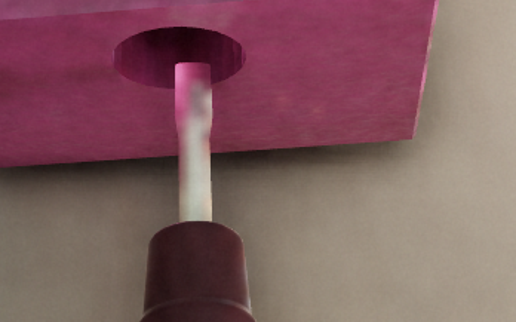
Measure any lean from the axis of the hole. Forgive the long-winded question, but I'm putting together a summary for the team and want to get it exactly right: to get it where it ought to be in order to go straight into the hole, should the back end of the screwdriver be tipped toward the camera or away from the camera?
Away

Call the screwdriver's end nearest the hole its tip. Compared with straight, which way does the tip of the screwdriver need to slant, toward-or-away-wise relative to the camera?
Toward the camera

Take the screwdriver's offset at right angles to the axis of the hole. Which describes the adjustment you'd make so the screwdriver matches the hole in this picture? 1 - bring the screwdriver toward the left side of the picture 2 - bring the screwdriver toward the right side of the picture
1

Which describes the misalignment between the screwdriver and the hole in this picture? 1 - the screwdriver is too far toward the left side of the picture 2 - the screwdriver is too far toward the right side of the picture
2

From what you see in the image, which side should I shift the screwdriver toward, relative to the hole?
The left
